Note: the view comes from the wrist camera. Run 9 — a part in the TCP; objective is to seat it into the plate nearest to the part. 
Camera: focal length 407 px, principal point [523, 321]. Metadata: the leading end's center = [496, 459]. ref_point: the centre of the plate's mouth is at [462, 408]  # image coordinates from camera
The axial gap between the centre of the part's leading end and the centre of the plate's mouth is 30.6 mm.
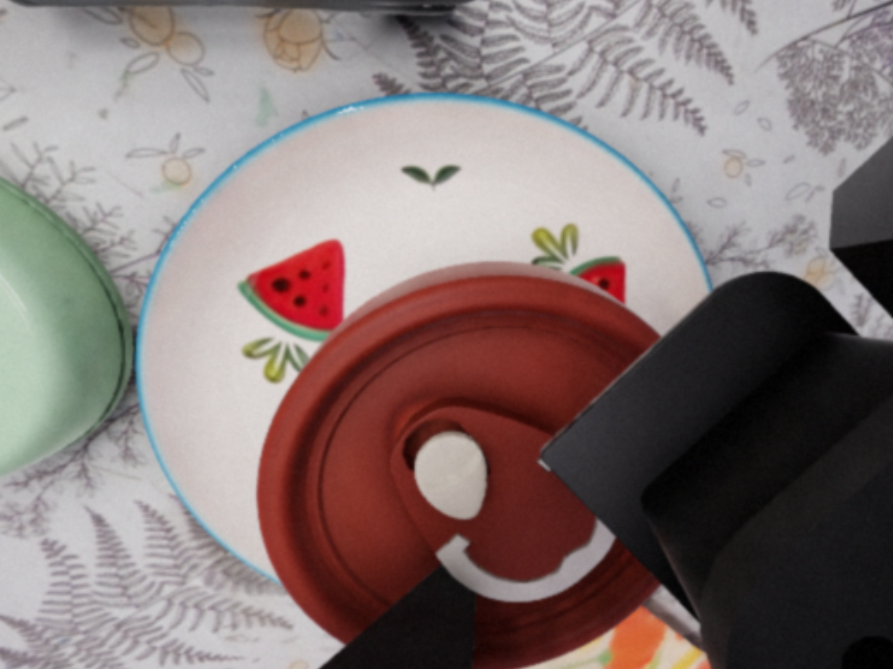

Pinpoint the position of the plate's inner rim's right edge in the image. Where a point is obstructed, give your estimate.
[715, 377]
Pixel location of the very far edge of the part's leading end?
[509, 613]
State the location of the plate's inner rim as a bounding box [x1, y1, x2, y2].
[145, 104, 716, 614]
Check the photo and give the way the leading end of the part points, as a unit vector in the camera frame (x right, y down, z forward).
[-0.16, -0.25, 0.96]
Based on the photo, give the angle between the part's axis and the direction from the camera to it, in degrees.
33°
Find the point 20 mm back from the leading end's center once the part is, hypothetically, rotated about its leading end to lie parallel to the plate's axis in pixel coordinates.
[504, 507]
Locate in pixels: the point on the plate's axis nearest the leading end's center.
[464, 460]
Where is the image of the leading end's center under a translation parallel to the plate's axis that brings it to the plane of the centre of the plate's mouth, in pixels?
[488, 408]
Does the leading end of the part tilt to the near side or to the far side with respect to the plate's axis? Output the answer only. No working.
Far side
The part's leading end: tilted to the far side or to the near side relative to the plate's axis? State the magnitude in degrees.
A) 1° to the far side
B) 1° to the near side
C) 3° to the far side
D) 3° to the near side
C
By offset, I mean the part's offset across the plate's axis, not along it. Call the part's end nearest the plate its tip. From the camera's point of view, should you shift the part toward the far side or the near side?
The near side
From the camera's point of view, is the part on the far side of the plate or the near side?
The far side
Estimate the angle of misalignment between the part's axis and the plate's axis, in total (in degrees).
3°
